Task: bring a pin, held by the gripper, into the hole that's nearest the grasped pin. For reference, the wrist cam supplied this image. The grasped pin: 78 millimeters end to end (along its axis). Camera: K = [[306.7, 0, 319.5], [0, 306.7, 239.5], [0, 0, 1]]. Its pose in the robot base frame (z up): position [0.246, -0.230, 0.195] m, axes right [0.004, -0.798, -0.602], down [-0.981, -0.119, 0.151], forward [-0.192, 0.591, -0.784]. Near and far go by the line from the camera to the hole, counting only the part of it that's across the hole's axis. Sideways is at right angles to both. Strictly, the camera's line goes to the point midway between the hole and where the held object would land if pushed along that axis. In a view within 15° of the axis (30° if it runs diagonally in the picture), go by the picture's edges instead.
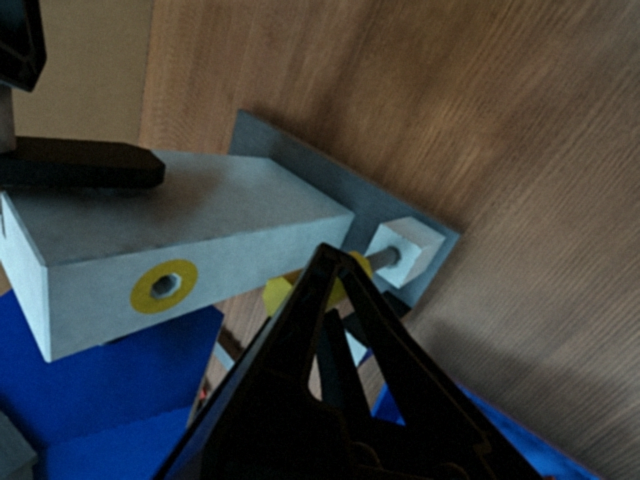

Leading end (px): (392, 254)
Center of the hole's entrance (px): (389, 256)
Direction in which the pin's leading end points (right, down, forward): [0.61, -0.15, 0.78]
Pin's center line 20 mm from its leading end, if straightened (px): (373, 262)
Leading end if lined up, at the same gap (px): (389, 256)
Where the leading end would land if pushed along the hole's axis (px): (392, 254)

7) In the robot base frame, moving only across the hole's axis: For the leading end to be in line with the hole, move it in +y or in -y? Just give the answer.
+y

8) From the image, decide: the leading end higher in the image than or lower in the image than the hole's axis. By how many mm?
0 mm

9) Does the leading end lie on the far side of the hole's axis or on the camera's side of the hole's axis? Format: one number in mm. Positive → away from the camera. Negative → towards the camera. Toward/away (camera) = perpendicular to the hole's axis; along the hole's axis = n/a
-2

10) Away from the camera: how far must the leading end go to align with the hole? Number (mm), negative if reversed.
+2

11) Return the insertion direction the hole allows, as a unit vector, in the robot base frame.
[0.00, 0.00, -1.00]

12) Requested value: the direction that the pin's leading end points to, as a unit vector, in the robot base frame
[0.00, -0.01, -1.00]

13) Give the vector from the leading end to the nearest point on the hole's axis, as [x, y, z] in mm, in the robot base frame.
[-1.1, 1.3, 0.0]

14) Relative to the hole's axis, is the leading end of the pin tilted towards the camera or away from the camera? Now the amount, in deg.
0°
